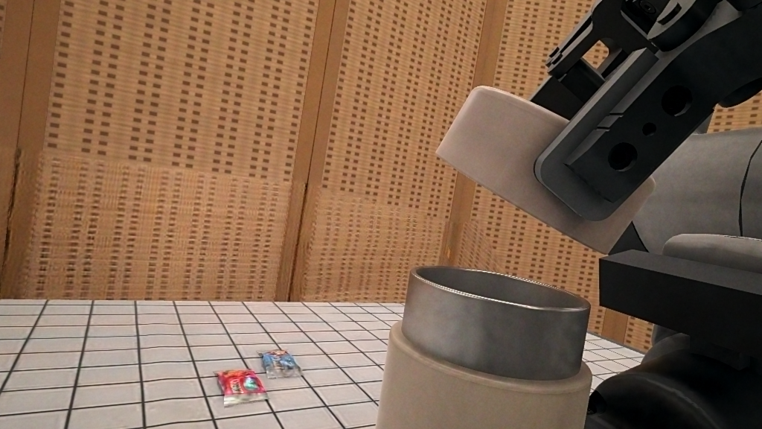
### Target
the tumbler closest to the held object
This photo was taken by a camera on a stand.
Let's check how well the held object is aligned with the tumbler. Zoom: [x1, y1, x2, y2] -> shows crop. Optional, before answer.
[310, 79, 660, 429]
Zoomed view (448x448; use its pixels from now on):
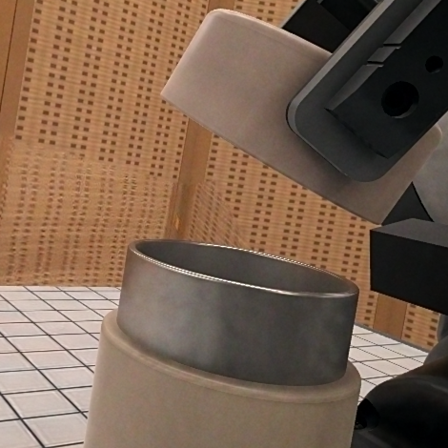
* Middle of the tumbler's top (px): [238, 262]
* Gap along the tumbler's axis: 2.74 cm
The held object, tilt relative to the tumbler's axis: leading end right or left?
Left
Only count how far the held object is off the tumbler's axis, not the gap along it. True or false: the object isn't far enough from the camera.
False
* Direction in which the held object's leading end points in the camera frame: [-0.49, 0.85, 0.22]
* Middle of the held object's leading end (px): [264, 156]
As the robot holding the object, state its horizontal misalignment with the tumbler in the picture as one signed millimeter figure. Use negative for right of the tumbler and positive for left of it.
-2.2 mm
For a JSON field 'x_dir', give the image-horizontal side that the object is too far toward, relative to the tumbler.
right
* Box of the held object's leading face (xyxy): [159, 95, 378, 226]
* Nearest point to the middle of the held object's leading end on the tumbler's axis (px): [255, 154]
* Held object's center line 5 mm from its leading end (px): [275, 140]
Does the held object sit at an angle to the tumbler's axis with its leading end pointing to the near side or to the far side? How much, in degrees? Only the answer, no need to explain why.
Far side, 5°
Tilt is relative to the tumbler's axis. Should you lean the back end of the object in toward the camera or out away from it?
away
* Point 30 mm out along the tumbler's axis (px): [257, 144]
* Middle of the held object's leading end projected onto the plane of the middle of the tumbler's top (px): [247, 259]
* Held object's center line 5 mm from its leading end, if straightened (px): [267, 137]
